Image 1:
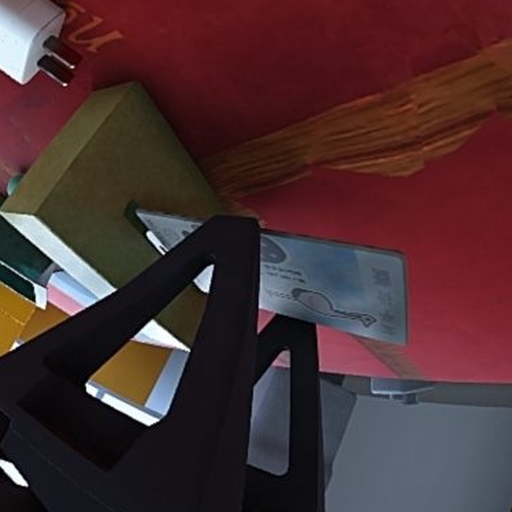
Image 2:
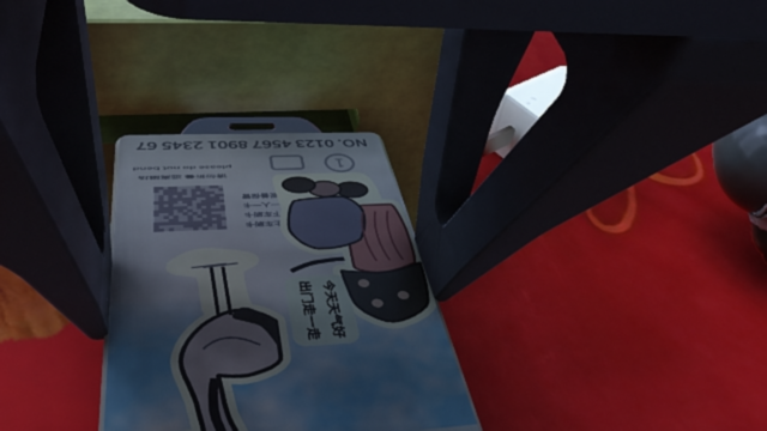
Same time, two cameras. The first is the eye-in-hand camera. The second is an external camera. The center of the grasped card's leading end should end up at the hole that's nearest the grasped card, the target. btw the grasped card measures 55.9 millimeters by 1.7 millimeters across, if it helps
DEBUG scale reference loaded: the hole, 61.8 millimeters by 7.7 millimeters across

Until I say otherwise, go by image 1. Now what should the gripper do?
Tilt the grasped card's back end 4° toward the top of the picture, pivoting on its leading end. Move the grasped card 6.5 mm away from the viewer. Then slide it straight in.
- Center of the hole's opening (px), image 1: (168, 252)
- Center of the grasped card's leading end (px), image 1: (160, 250)
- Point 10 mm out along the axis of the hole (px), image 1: (187, 255)
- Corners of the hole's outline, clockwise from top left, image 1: (131, 197), (205, 282), (198, 296), (121, 213)
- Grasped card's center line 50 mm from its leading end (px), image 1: (269, 277)
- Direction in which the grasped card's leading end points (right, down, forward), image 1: [-0.74, -0.13, 0.66]
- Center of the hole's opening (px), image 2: (223, 126)
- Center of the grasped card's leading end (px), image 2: (250, 118)
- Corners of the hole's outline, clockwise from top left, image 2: (72, 116), (360, 108), (357, 134), (77, 144)
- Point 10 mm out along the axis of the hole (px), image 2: (226, 155)
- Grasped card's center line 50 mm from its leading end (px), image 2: (274, 281)
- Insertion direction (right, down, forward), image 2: [-0.21, -0.71, 0.67]
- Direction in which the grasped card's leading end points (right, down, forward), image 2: [-0.20, -0.66, 0.72]
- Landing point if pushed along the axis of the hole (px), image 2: (249, 115)
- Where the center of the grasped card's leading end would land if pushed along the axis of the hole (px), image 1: (158, 250)
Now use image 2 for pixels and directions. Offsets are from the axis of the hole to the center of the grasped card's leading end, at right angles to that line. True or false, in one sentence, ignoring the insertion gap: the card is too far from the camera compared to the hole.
False, it is not too far from the camera.
